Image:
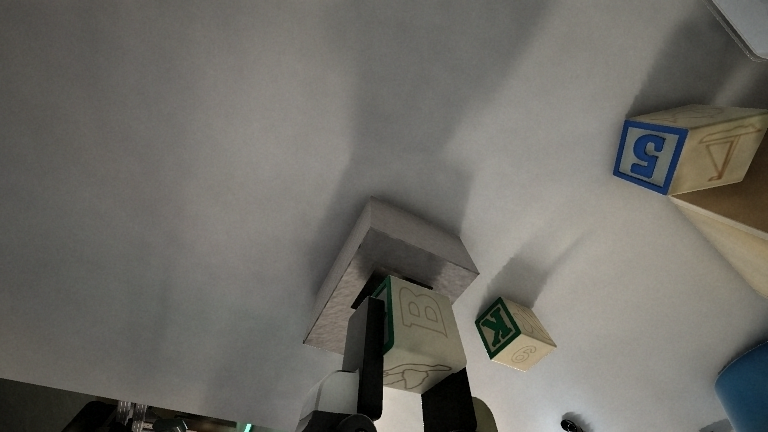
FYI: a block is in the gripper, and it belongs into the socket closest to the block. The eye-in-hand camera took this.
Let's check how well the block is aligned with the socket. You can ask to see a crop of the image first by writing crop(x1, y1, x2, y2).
crop(330, 220, 540, 430)
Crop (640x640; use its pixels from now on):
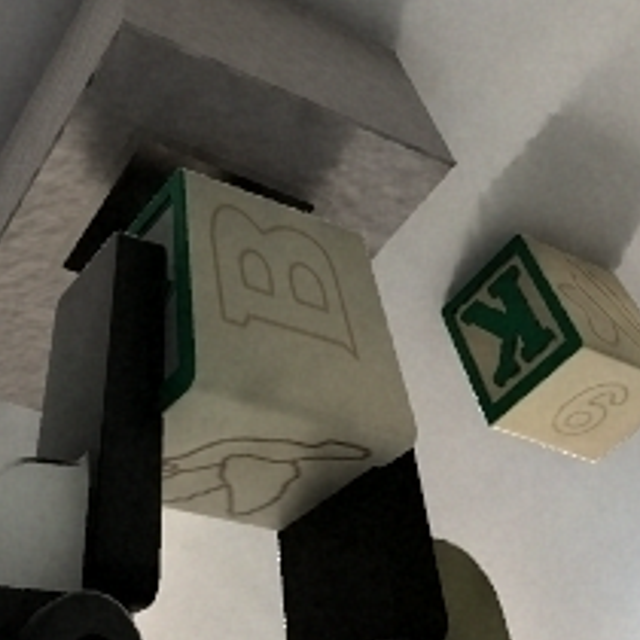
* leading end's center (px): (220, 253)
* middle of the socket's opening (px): (186, 237)
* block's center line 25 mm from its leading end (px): (238, 428)
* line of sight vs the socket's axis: 46 deg
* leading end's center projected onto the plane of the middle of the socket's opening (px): (214, 205)
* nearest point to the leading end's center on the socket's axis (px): (190, 287)
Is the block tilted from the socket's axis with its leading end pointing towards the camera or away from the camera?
towards
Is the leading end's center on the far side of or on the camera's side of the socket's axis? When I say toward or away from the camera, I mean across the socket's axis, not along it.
camera's side
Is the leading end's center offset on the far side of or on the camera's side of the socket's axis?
camera's side
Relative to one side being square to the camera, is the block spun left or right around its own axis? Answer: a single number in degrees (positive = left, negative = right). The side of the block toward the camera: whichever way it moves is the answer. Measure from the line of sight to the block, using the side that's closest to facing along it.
-35
